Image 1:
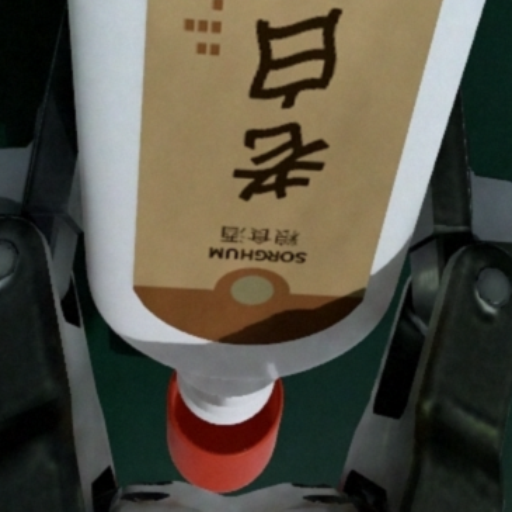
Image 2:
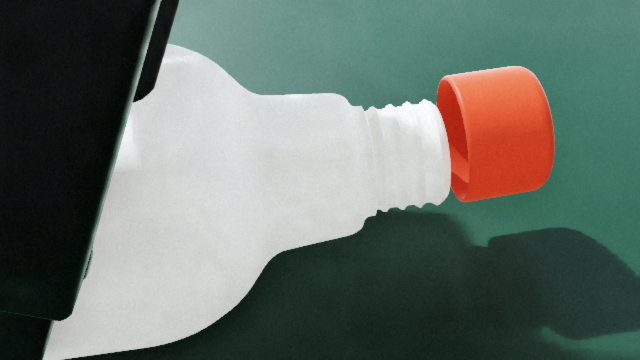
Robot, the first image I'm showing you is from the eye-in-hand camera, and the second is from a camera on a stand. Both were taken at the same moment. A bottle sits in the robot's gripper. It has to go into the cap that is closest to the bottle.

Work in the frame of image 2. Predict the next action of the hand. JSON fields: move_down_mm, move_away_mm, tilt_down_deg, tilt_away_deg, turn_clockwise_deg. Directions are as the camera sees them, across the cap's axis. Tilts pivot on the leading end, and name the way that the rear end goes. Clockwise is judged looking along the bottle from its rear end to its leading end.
{"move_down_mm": -2.2, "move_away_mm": -1.1, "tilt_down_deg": 1, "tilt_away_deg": 1, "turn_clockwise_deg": 0}
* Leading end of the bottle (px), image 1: (225, 375)
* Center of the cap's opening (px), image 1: (226, 392)
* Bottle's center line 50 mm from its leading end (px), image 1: (240, 245)
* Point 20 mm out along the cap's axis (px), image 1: (231, 344)
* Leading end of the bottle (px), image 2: (438, 151)
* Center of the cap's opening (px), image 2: (451, 139)
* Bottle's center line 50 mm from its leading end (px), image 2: (221, 179)
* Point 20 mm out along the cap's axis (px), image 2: (365, 153)
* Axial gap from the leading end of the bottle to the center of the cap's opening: 3.2 mm
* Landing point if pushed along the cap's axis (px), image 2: (452, 149)
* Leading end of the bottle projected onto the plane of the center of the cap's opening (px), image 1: (225, 382)
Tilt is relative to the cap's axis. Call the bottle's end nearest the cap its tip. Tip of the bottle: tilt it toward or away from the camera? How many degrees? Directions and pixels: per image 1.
Toward, 2°
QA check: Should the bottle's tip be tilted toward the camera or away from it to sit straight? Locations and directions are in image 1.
The tip should be tilted 2° toward the camera.
